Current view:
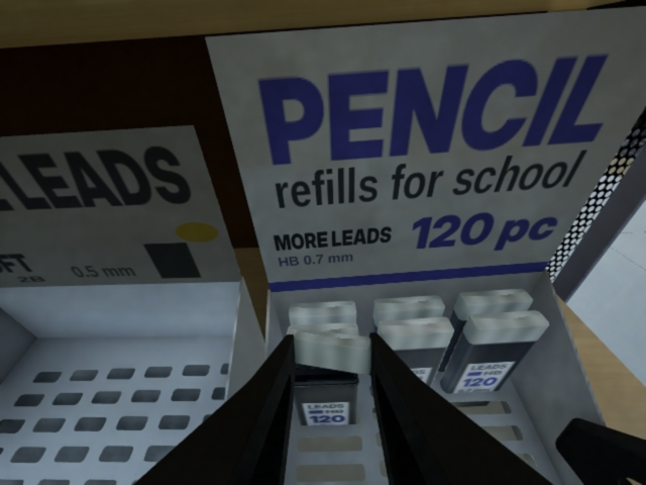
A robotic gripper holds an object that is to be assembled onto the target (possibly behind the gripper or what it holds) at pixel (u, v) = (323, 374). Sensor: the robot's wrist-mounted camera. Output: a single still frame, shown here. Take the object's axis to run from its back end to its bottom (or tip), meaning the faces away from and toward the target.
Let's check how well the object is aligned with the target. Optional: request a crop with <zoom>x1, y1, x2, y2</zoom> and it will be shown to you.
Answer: <zoom>230, 290, 410, 470</zoom>
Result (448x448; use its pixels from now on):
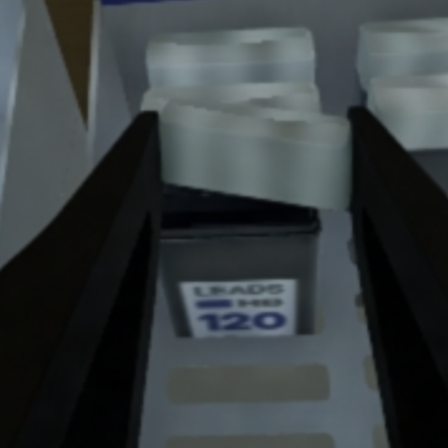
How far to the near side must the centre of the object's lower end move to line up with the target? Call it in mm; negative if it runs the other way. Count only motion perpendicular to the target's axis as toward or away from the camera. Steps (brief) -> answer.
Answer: Bottom at [254, 181], target at [232, 209]
Gap along the axis ≈ 12.2 mm
Pushed straight on, it lands at [256, 217]
Its miss has a component of 10.0 px to the near side
Scale that way ≈ 5.61 px/mm
Offset = 10.0 / 5.61 = 1.8 mm
Answer: -1.8
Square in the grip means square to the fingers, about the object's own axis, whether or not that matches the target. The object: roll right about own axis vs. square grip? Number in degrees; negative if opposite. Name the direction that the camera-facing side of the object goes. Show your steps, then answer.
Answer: Across its bottom, its midline runs from [166, 167] to [350, 196]
Square in the fingers, that would run from [159, 184] to [349, 178]
So it's rolled about 15° left
Answer: -15
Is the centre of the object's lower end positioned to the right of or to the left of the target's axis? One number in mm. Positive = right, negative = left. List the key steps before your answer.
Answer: Bottom at [254, 181], target at [232, 209]
Gap along the axis ≈ 12.2 mm
Pushed straight on, it lands at [256, 217]
Its miss has a component of 23.7 px right
Scale that way ≈ 5.54 px/mm
Offset = 23.7 / 5.54 = 4.3 mm
Answer: 4.3
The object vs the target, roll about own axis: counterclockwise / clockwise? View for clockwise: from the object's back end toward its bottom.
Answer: Clockwise
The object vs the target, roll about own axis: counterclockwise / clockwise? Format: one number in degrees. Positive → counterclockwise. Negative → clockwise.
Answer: -15
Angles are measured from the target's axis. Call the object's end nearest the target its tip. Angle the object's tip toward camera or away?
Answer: away
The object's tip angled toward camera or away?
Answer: toward
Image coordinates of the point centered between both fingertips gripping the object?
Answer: [253, 136]
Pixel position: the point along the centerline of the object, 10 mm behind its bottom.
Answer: [252, 128]
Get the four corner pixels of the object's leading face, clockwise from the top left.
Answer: [174, 152], [353, 179], [348, 214], [156, 183]
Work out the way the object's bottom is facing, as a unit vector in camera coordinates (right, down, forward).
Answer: [0.04, 0.97, 0.22]
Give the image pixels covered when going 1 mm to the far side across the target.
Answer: 5.5
